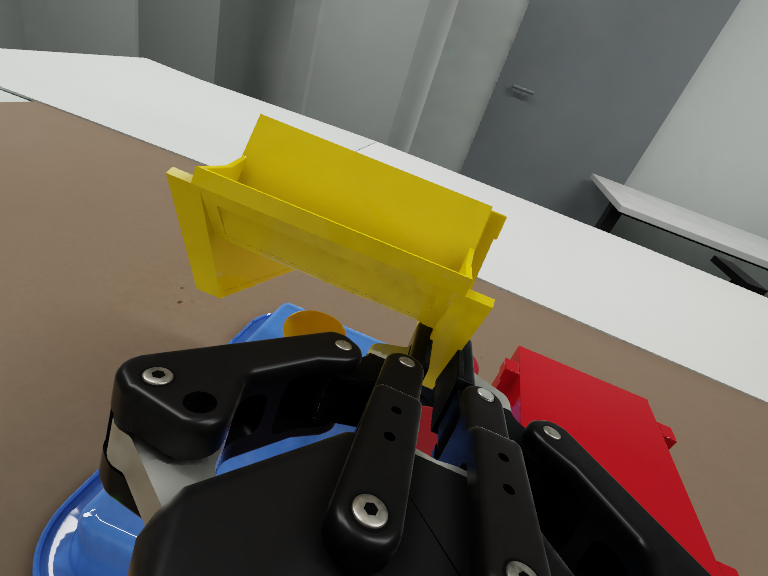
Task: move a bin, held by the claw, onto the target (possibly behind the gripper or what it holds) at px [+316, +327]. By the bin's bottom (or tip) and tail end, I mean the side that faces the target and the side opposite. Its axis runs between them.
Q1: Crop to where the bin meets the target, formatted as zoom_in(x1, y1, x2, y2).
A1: zoom_in(150, 130, 540, 520)
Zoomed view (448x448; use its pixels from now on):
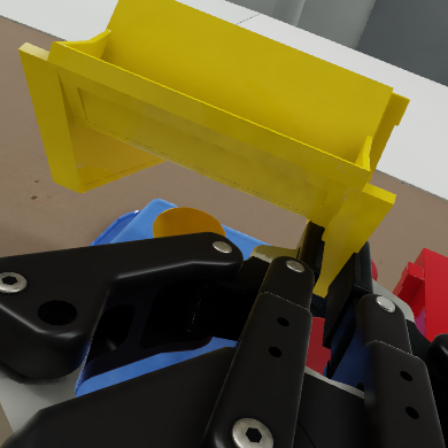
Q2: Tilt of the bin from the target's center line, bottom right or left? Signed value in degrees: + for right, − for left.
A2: -4.0
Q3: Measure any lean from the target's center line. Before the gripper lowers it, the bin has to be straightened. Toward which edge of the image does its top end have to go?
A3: Left
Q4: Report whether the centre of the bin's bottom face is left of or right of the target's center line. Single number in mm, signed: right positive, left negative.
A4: 14.0
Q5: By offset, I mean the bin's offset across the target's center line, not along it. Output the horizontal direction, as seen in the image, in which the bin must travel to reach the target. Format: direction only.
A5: left
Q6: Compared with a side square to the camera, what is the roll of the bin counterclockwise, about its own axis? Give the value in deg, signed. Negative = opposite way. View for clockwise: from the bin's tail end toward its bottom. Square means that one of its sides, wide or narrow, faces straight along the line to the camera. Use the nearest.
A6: -7.1
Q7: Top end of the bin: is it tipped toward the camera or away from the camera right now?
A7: away
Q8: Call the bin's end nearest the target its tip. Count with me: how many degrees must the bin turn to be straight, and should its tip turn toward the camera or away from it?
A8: 17.9 degrees, away from the camera.
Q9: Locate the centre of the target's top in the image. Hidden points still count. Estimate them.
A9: (191, 226)
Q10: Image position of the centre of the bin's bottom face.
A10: (227, 199)
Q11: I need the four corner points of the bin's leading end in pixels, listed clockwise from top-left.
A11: (51, 182), (174, 145), (326, 209), (324, 299)
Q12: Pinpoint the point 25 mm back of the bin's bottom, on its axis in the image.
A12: (244, 155)
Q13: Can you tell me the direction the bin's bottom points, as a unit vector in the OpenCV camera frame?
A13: [-0.37, 0.91, 0.21]
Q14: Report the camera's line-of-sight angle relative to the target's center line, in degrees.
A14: 51.7
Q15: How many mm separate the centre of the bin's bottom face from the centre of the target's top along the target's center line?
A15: 23.5 mm
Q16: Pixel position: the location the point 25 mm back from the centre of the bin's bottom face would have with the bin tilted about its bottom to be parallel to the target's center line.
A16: (239, 159)
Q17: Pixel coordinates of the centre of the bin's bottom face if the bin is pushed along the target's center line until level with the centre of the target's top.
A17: (216, 234)
